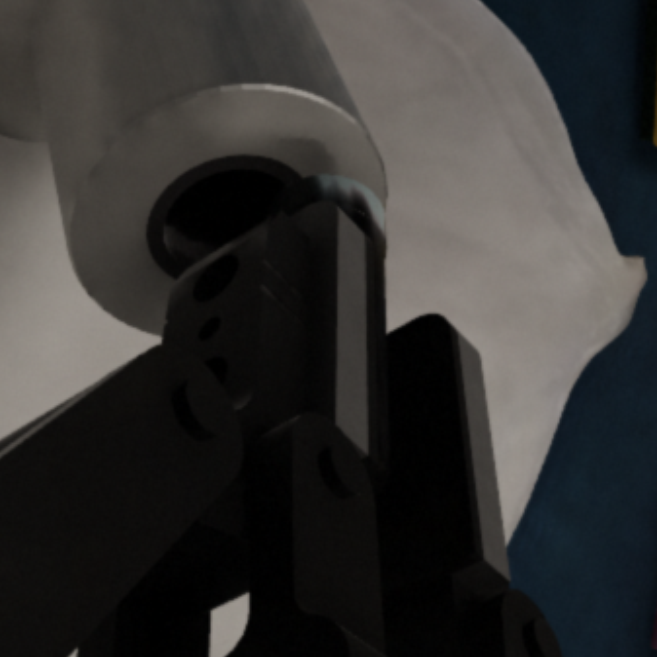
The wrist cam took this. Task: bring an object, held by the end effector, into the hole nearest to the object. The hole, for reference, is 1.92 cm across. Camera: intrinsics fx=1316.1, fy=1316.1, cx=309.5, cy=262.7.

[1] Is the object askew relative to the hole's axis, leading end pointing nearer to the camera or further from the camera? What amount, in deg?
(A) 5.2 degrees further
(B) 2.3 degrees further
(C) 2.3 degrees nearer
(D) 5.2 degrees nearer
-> A
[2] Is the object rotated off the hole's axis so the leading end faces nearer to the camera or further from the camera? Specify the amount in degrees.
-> further, 5.2 degrees
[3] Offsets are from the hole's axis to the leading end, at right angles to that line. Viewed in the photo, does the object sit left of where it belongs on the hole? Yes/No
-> No
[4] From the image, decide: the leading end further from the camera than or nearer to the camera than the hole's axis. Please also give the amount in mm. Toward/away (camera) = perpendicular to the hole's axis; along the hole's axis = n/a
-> nearer, 2.1 mm
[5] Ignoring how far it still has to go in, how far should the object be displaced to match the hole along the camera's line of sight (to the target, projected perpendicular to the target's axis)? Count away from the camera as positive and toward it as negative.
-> +2.1 mm
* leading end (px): x=326, y=220
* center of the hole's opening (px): x=231, y=224
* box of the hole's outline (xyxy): [164, 169, 298, 276]
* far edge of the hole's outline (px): x=250, y=271
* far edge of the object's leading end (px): x=339, y=264
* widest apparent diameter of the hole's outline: 138 px
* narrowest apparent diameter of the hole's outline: 103 px
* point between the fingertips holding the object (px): x=338, y=347
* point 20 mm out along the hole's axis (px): x=264, y=321
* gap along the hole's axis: 8.4 mm
